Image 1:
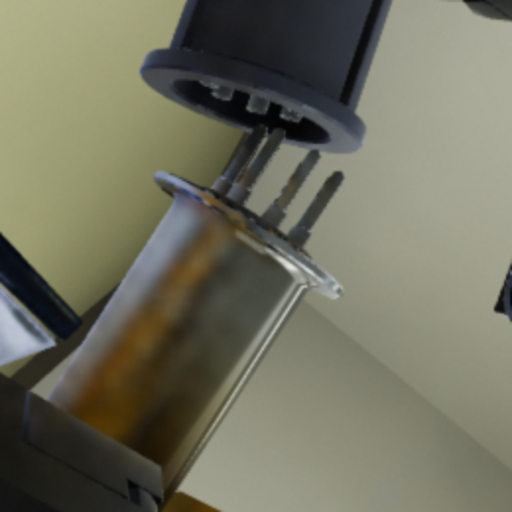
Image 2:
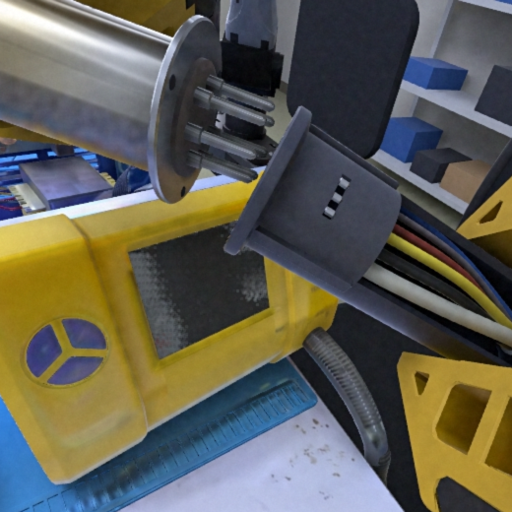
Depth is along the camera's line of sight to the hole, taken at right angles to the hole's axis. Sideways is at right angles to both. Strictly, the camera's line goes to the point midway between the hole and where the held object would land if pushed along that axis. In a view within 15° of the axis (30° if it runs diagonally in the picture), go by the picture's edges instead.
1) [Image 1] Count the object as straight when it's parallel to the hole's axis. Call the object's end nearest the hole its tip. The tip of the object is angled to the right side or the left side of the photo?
It is angled to the right side.
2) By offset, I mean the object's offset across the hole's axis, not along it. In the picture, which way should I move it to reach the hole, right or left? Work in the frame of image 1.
left
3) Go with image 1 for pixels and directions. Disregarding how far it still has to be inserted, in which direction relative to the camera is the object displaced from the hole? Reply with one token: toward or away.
away
